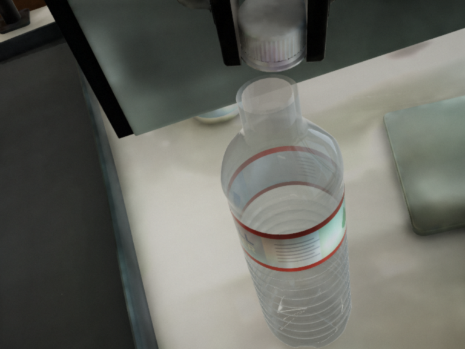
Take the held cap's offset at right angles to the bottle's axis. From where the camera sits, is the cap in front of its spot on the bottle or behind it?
in front
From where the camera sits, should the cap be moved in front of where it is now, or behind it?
behind
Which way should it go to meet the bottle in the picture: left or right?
Left
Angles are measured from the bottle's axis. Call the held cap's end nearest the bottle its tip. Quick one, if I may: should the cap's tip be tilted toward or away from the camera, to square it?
Toward
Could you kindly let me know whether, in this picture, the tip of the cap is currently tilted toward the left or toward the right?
The tip is tilted toward the left.
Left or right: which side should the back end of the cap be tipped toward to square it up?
Left
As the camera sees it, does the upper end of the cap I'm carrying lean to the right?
Yes
